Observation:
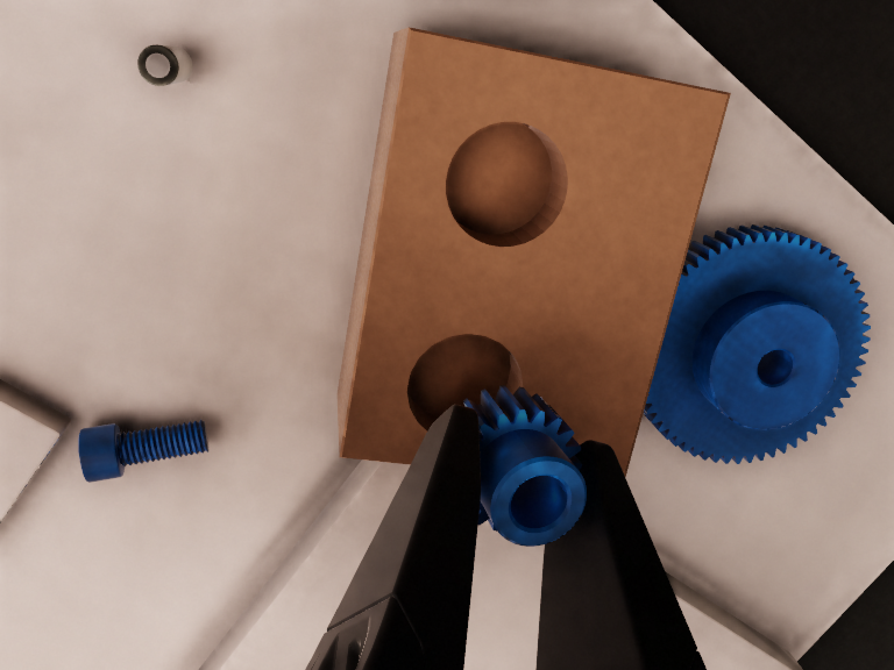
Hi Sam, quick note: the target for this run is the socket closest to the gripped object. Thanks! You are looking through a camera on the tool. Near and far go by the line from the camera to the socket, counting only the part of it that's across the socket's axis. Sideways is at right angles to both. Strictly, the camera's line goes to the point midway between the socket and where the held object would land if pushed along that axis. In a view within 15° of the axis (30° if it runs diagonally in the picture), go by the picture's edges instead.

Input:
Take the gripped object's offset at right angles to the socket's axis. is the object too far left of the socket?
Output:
no
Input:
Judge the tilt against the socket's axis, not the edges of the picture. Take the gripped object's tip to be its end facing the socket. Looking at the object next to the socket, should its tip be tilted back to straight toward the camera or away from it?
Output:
Its tip should be tilted back away from the camera.
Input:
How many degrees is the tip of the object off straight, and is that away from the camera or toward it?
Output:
3°, toward the camera
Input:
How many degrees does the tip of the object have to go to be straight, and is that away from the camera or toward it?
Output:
3°, away from the camera
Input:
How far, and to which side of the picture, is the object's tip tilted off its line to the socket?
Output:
5° to the left
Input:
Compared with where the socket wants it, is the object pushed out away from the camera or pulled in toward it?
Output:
Pulled in
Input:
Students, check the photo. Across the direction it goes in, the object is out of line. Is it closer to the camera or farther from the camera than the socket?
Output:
Closer
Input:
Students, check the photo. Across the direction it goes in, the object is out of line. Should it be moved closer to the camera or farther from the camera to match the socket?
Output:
Farther
